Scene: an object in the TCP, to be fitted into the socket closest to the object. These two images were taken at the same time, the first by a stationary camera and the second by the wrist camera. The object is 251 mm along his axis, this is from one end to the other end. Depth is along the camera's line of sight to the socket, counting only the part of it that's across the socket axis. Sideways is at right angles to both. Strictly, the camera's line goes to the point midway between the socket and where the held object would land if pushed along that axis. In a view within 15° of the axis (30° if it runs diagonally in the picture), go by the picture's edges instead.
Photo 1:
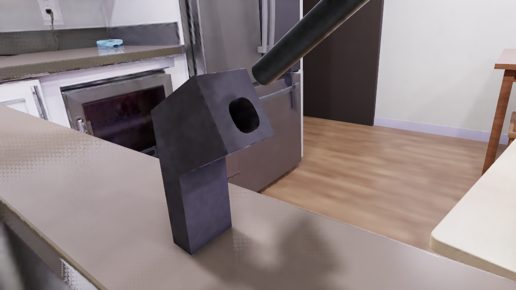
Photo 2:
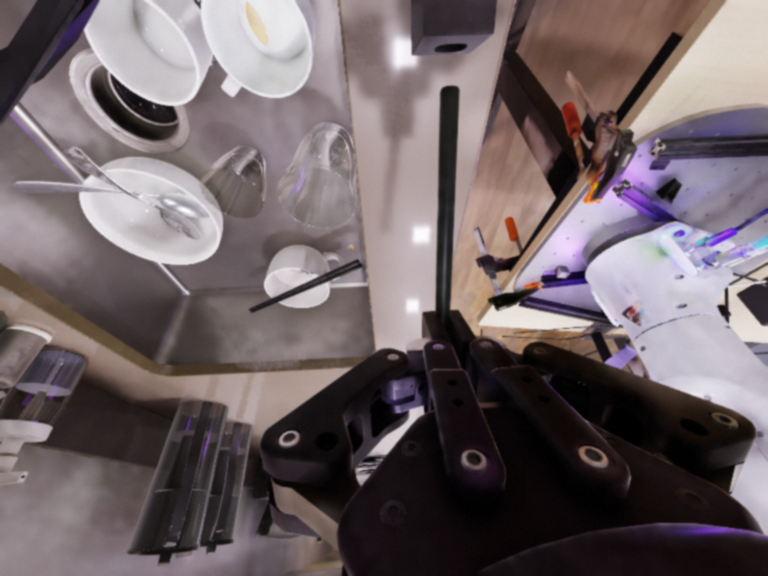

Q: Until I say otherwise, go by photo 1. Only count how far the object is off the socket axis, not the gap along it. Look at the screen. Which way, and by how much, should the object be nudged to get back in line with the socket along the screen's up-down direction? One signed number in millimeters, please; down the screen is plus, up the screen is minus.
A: +8.3 mm
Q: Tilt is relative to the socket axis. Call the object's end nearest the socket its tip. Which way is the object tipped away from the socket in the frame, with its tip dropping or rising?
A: dropping
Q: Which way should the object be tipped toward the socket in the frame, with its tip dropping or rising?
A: rising
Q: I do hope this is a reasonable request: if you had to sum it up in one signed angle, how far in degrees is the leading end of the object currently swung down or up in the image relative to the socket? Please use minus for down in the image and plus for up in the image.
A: -7°
